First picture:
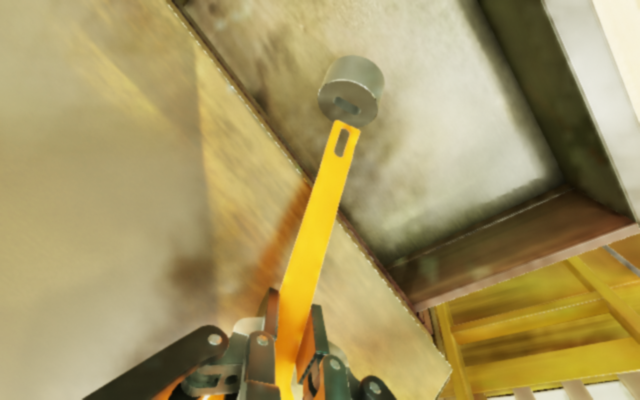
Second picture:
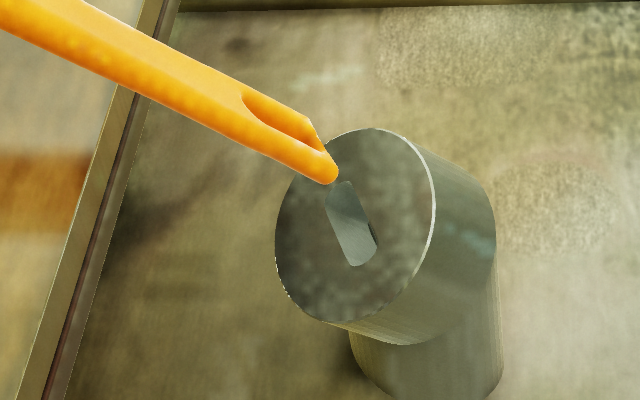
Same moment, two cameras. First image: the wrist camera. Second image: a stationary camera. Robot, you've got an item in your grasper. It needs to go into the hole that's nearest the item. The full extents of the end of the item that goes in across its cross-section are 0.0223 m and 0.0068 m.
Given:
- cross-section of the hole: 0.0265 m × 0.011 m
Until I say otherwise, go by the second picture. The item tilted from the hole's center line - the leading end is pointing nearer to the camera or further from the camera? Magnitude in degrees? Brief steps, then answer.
Leading end at (318, 153)
50 mm back along its center line: (183, 88)
If it were straight, that would be at (180, 88)
The difference has a component of 2.5 px nearer to the camera
At about 2.89 px/mm, that's 2.5 / 2.89 = 0.9 mm
Its tail end leans asin(0.9 / 50) = 1° that way, so its leading end points further from the camera
Answer: further, 1°
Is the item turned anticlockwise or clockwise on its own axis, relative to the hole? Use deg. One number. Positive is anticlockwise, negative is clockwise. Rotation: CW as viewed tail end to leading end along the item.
6
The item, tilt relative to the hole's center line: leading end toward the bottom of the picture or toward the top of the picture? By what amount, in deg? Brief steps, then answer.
Leading end at (318, 153)
50 mm back along its center line: (183, 88)
If it were straight, that would be at (180, 88)
The difference has a component of 1.4 px toward the top of the picture
At about 4.43 px/mm, that's 1.4 / 4.43 = 0.3 mm
Its tail end leans asin(0.3 / 50) = 0° that way
Answer: 0°
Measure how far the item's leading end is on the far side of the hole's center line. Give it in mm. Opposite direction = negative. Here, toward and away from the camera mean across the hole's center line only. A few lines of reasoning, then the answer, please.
The second picture: leading end at (318, 153), hole at (350, 223)
The first picture: leading end at (347, 125), hole at (346, 106)
Let g be the gap along the axis, d the offset away from the second picture's camera, and s the offset downward in the second picture
s ≈ -13.6 mm
In the second picture it looks 14.1 mm out along the axis: 0.66 g + 0.75 d + 0.02 s = 14.1
In the first picture it looks 5.5 mm across the axis (right is positive): -0.93 d + 0.36 s = 5.5
Solving: g = 34.5 mm, d = -11.2 mm
Answer: -11.2
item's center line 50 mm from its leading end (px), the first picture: (331, 178)
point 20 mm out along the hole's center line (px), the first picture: (341, 123)
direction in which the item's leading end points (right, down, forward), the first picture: [0.28, -0.87, 0.41]
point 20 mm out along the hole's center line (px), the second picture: (304, 204)
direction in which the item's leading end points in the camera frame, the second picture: [0.61, 0.27, 0.75]
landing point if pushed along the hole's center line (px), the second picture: (398, 190)
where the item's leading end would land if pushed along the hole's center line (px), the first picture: (357, 94)
